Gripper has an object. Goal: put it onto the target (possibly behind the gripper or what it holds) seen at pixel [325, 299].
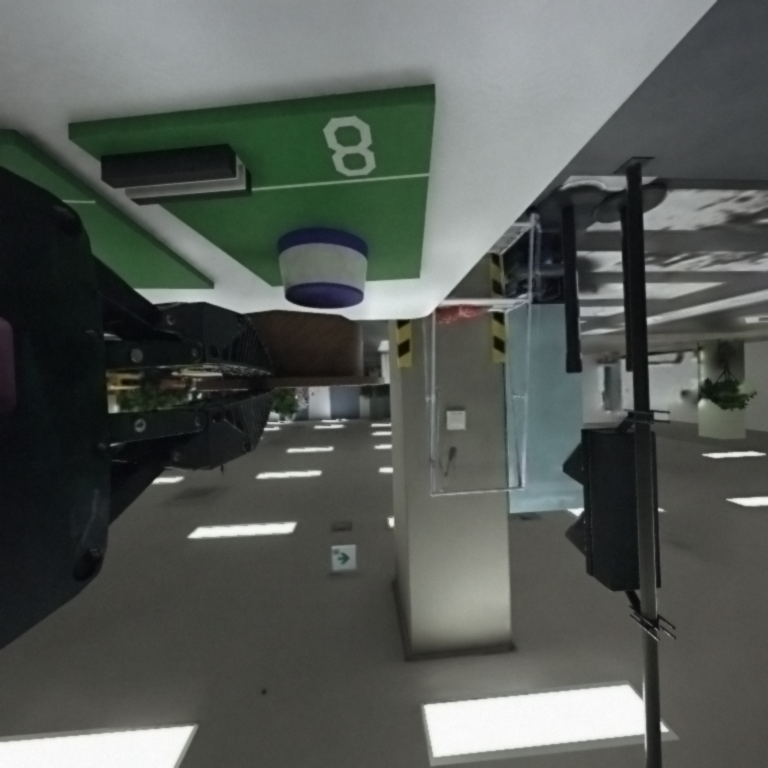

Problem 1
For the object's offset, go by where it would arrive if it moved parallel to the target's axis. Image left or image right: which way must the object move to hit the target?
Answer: Image right
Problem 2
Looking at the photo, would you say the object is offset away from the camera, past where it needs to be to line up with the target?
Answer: Yes
